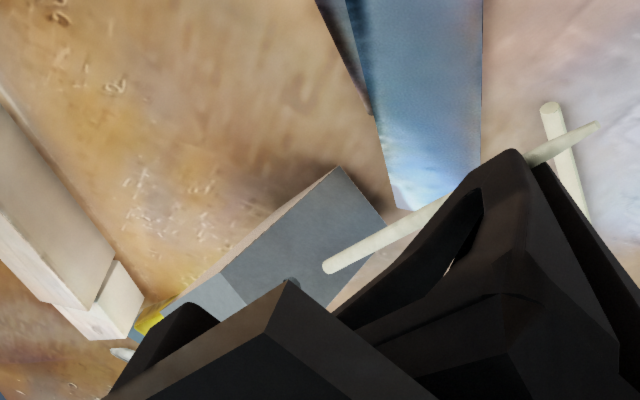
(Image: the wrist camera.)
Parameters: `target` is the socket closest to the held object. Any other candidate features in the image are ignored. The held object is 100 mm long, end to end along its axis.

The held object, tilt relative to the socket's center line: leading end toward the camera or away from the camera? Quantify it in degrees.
0°

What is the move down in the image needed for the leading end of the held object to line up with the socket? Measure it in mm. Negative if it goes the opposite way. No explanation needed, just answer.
0.2

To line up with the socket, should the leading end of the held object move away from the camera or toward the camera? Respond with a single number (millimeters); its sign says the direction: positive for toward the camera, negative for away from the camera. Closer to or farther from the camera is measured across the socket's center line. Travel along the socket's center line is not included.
7.1

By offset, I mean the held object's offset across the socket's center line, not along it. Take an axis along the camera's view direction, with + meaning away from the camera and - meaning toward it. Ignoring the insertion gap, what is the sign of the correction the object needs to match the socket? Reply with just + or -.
-

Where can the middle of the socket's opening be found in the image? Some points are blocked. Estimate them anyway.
(291, 287)

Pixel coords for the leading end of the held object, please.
(328, 267)

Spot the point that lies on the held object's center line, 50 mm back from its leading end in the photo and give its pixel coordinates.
(434, 210)

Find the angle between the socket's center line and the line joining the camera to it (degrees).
37°

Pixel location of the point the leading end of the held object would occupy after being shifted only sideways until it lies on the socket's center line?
(313, 275)
